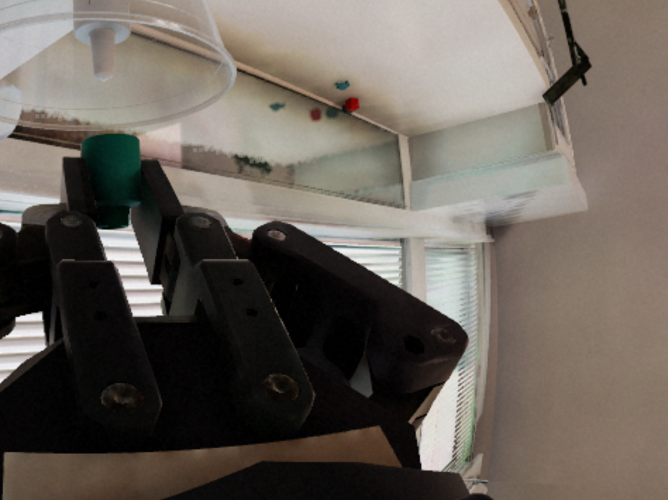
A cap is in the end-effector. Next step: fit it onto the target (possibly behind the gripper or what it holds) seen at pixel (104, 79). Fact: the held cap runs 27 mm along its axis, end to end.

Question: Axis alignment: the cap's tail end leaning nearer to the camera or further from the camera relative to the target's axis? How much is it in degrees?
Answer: 1° nearer
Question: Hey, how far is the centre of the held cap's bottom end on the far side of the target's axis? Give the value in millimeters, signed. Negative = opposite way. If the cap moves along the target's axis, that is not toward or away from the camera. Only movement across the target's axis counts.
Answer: 10.3
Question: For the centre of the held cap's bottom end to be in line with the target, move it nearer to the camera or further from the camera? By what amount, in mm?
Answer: 10.3 mm nearer
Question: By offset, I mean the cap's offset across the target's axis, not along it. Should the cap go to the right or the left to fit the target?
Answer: It should go to the left.
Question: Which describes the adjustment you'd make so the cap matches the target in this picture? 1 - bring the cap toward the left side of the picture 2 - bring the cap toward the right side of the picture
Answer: 1
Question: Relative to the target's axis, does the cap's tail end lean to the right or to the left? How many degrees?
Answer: 0°
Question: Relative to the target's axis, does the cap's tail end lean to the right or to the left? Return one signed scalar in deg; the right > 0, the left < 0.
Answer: 0
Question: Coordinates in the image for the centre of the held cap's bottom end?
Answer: (110, 140)
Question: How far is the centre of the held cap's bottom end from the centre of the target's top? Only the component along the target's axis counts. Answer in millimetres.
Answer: 16.2 mm
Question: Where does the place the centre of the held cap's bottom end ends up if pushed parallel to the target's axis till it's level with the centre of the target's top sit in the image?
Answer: (108, 91)
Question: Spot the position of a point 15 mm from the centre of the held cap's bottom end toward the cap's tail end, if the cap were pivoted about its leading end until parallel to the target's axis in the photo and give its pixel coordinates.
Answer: (111, 187)
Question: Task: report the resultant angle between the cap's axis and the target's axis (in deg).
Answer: 1
